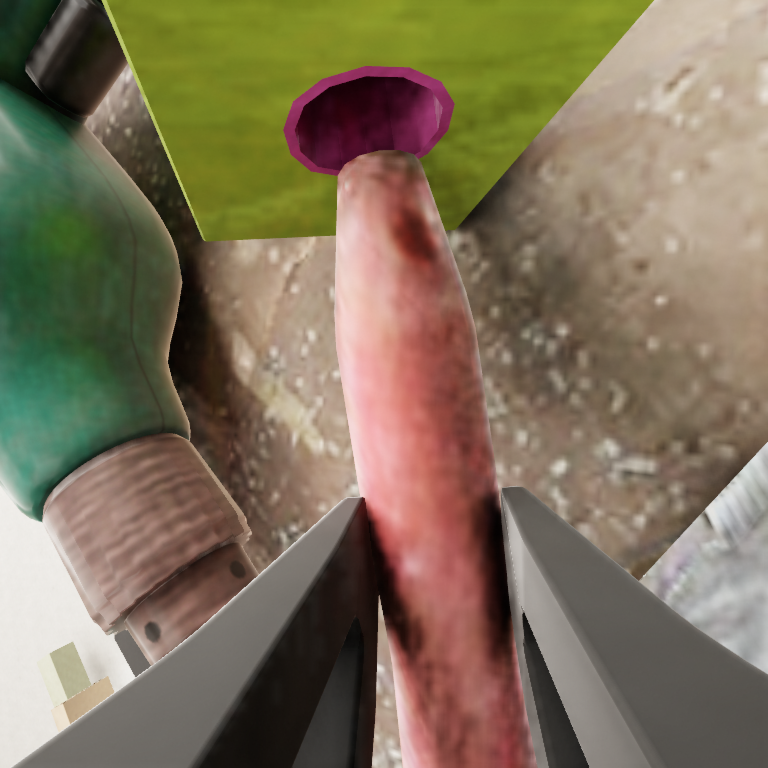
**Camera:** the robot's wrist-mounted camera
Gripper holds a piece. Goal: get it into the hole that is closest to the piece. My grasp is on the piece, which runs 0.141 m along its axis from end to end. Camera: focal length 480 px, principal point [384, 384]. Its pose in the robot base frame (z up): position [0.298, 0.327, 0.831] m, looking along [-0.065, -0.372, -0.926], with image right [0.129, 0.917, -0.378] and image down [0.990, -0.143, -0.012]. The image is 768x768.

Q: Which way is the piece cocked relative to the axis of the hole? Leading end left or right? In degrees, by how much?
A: Left, 0.5°
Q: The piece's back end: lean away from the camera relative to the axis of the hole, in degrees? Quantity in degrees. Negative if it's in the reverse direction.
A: 1.5
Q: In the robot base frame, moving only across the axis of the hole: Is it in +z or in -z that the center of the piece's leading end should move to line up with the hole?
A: +z
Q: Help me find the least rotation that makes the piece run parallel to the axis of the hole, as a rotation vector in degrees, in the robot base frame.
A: [0, -2, 0]
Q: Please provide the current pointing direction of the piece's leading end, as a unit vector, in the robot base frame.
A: [-1.00, 0.00, 0.03]
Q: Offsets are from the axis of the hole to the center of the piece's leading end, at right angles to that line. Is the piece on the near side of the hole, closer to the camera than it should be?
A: No
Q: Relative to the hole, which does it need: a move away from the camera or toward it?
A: toward
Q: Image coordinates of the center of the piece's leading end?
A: [378, 175]
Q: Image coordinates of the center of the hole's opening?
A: [368, 131]
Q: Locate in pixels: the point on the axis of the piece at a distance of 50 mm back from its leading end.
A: [427, 516]
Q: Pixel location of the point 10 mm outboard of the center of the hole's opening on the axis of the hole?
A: [377, 199]
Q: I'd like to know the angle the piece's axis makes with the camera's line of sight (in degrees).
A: 64.4°
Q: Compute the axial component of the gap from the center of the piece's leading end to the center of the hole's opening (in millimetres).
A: 5.3 mm
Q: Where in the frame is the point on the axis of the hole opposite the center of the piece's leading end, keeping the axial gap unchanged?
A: [372, 167]
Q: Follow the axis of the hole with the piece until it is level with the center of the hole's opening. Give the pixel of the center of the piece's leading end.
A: [374, 140]
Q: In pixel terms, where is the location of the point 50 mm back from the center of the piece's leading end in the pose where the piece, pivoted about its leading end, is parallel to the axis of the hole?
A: [424, 519]
